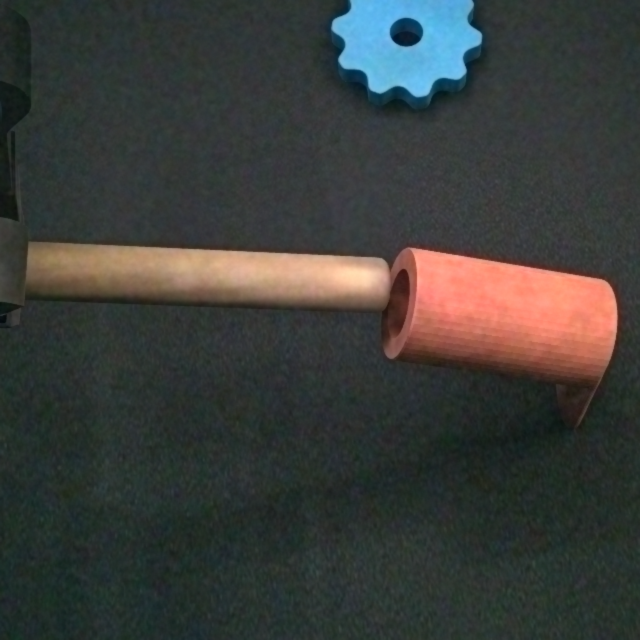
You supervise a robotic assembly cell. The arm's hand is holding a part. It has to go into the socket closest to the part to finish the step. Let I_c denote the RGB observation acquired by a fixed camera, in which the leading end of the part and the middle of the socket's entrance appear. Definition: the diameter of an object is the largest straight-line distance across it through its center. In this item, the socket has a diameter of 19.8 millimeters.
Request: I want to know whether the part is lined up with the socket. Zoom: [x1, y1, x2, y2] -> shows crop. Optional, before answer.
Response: [160, 160, 420, 420]
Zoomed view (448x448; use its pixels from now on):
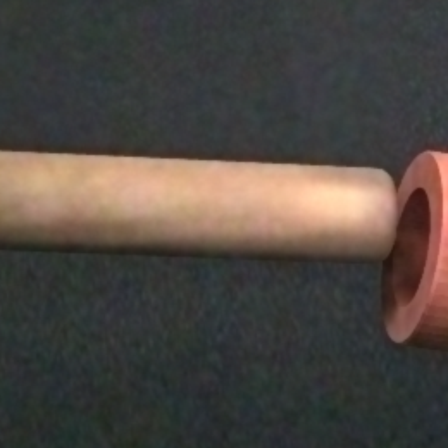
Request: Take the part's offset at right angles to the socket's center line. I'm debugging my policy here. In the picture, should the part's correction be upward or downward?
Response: Downward
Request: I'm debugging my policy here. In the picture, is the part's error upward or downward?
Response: Upward
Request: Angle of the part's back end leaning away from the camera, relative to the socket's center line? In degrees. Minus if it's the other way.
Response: 0.6
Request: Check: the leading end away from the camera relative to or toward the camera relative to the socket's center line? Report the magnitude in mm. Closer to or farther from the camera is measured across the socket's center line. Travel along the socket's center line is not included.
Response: away, 2.8 mm
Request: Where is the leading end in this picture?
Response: (389, 216)
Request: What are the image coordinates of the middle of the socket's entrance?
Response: (410, 247)
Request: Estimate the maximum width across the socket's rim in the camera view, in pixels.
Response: 120 px
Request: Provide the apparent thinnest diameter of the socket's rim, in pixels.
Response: 34 px
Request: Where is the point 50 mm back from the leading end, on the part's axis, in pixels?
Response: (87, 207)
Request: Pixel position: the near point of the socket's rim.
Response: (428, 250)
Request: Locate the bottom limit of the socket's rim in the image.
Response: (401, 307)
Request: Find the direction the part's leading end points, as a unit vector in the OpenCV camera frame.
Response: [0.98, 0.02, 0.22]
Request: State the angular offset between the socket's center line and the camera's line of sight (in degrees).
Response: 73.5°
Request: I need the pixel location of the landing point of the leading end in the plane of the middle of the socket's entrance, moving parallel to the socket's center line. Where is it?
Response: (410, 219)
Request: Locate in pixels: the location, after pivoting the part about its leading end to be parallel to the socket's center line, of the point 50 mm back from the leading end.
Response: (91, 169)
